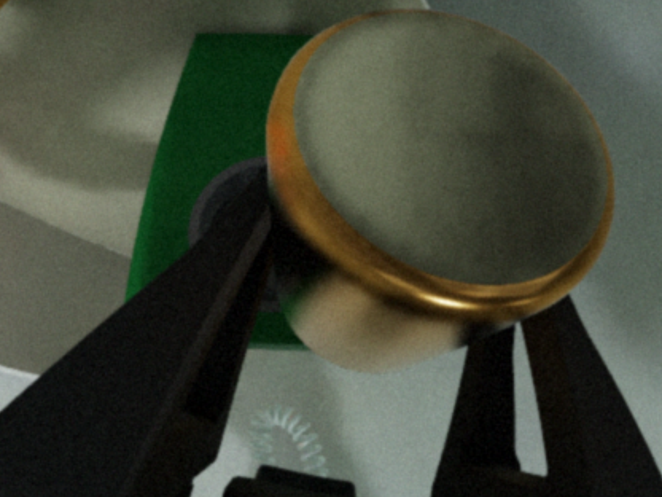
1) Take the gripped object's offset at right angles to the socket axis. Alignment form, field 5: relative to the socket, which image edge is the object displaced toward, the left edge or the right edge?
Right edge
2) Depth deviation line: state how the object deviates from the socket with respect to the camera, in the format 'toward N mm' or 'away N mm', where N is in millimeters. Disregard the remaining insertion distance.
toward 22.2 mm
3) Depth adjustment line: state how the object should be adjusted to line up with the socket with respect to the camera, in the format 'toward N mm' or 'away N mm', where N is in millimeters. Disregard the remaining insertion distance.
away 22.2 mm
